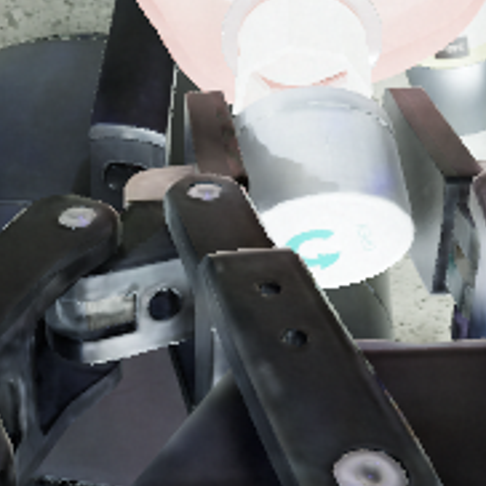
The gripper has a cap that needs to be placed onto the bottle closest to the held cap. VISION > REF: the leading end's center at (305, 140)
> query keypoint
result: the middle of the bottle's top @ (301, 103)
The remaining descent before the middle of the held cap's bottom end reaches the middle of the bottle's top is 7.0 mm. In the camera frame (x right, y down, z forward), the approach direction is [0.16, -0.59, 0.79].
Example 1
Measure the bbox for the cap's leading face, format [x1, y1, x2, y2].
[221, 83, 391, 190]

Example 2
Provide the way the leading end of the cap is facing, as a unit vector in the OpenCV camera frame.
[0.00, -0.76, 0.66]

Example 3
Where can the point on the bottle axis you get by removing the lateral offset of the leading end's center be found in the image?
(301, 125)

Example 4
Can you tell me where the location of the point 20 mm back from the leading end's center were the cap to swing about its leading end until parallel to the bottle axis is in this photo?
(307, 213)

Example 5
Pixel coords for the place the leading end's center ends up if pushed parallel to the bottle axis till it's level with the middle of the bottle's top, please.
(304, 118)

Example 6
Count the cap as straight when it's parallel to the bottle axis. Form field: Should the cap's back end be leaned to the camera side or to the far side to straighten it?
The back end should be leaned 14° to the camera side.

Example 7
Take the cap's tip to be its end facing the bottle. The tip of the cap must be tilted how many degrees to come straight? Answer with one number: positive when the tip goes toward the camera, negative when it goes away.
-14°

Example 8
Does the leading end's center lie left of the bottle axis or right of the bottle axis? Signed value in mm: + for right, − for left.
0.6

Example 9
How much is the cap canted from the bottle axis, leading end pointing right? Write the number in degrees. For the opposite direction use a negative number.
-7

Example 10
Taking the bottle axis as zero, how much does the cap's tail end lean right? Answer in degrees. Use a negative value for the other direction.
7

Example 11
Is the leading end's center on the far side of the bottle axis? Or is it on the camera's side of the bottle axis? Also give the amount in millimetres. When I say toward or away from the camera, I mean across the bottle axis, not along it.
Far side, 3.6 mm

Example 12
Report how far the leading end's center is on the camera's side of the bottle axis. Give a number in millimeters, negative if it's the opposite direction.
-3.6
